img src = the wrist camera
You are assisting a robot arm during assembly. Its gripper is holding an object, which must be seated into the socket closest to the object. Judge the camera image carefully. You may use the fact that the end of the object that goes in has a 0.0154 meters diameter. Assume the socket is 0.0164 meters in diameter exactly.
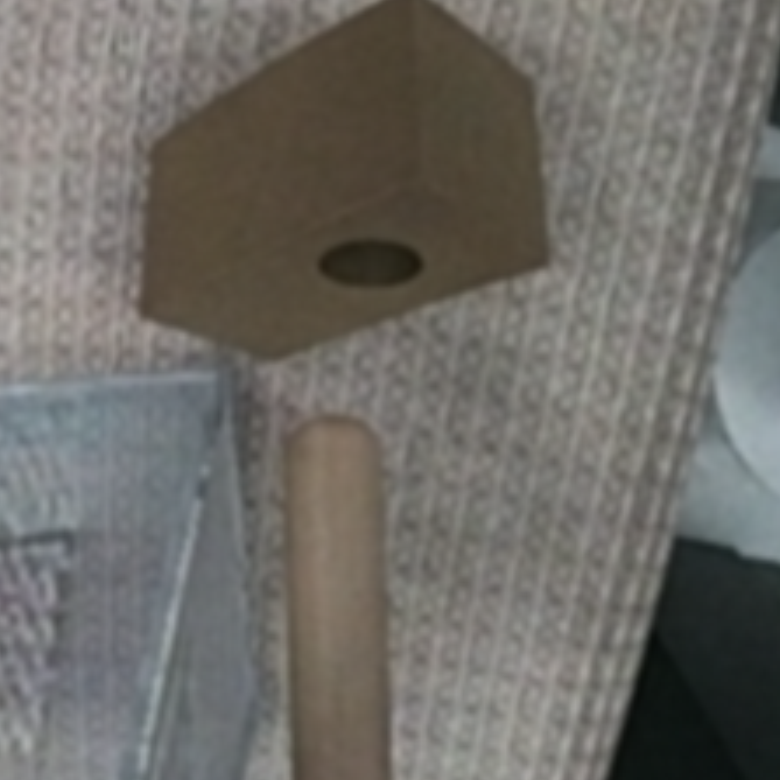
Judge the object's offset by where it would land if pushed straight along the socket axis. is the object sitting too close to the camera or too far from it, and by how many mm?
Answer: too far from the camera, 4.4 mm

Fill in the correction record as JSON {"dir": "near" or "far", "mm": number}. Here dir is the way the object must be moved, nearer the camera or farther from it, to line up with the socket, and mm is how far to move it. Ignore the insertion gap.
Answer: {"dir": "near", "mm": 4.4}

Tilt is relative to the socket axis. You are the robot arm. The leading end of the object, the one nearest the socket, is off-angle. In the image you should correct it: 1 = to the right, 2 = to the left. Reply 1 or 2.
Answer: 1

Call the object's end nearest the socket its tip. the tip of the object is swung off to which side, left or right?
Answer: left
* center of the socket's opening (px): (370, 264)
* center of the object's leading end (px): (331, 422)
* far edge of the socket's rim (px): (370, 288)
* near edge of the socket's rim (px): (371, 239)
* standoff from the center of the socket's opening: 26.4 mm
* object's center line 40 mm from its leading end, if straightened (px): (332, 673)
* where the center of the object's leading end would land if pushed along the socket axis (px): (330, 277)
